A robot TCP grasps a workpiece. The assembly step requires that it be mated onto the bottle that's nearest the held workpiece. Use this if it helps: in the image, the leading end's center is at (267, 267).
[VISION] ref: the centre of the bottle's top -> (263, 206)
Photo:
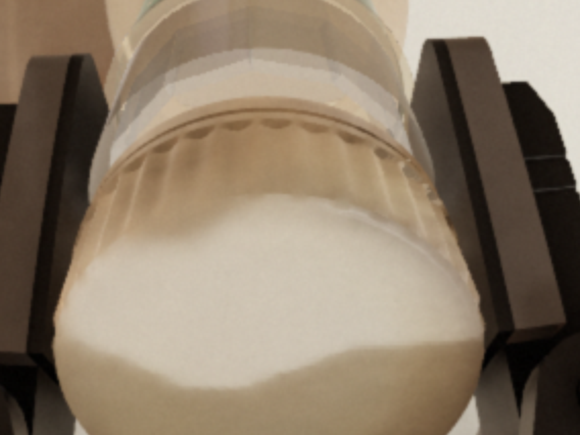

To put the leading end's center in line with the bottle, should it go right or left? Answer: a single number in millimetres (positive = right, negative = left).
-0.2
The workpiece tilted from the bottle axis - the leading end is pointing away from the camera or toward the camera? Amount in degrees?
5° away
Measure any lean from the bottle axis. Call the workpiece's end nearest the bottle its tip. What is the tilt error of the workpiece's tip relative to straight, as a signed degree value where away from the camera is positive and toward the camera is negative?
+5°
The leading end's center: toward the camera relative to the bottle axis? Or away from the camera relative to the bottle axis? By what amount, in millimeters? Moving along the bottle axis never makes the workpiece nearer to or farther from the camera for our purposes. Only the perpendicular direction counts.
5.9 mm away
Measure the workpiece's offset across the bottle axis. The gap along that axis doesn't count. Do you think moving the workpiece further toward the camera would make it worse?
No
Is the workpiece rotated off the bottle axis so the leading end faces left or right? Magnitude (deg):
0°
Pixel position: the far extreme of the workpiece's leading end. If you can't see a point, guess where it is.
(272, 399)
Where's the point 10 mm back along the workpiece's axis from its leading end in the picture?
(268, 322)
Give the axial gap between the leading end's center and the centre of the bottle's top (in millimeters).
3.5
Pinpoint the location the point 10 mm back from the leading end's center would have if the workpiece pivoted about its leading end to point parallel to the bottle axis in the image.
(269, 329)
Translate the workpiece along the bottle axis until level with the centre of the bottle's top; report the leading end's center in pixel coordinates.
(266, 248)
